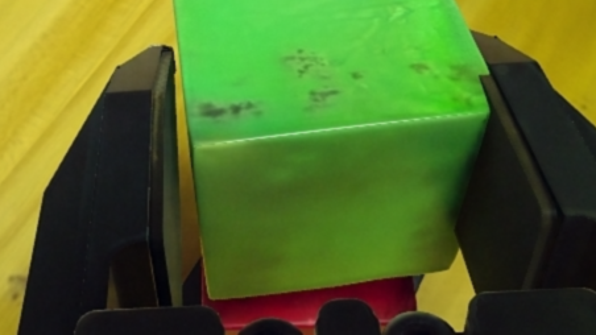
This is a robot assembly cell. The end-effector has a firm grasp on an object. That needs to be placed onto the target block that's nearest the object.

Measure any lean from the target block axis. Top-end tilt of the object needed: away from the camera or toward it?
The top end needs tilting 9° toward the camera.
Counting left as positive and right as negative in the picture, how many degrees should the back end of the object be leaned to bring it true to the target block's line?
-2°
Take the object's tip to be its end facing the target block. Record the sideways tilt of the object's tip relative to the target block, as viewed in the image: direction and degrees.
Right, 2°
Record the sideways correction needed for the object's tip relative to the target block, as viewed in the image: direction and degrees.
Left, 2°
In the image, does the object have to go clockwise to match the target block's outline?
Yes.
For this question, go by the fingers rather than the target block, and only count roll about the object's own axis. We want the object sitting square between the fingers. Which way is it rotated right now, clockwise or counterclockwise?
Right now it's rotated counterclockwise, by 6°.
